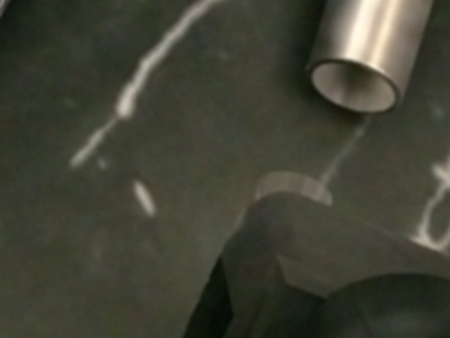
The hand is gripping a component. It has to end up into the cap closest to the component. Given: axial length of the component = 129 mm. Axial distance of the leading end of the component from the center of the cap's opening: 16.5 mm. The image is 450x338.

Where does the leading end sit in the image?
(294, 192)
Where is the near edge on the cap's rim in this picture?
(360, 67)
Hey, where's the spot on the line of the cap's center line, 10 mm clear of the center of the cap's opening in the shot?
(332, 156)
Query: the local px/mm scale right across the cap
7.2
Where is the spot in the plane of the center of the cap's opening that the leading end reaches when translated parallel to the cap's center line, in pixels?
(329, 79)
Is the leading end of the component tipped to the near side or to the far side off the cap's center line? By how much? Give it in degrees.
Far side, 6 degrees
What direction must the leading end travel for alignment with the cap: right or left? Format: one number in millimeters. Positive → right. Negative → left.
3.5
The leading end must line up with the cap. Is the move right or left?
Right
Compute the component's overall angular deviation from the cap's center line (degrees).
7 degrees
